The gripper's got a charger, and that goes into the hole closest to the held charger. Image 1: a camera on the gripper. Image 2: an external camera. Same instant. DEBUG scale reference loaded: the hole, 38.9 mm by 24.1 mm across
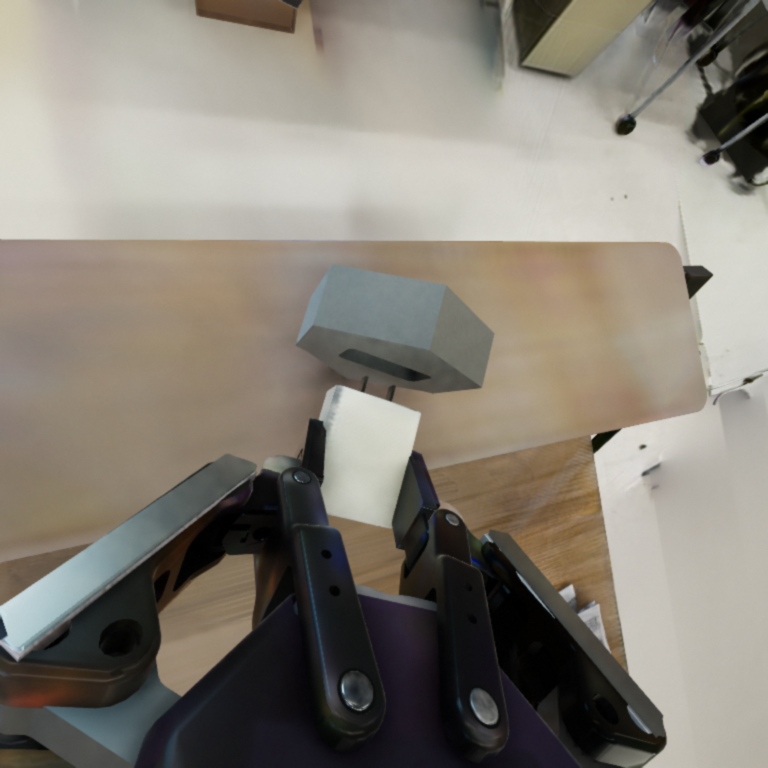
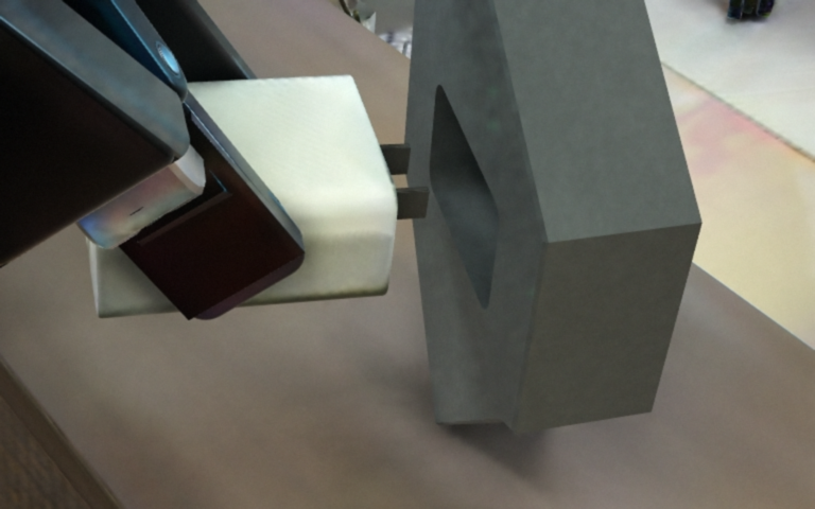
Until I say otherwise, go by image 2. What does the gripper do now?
Tilt the charger's rear end 3° down in the image, pivoting on its leading end. Turn it 2° clockwise, as seen from its rear end. Move the charger 3.5 mm down in the image and 1.1 mm away from the camera. Then push it straight in.
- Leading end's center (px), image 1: (379, 381)
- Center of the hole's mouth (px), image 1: (384, 366)
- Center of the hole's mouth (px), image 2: (461, 194)
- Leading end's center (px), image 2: (417, 180)
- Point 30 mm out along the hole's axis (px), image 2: (294, 215)
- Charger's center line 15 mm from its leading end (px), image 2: (333, 185)
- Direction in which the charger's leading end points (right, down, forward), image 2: [0.96, -0.08, 0.25]
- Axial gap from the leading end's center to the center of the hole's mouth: 7.8 mm
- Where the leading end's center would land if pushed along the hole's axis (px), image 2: (460, 175)
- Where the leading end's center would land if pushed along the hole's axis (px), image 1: (383, 364)
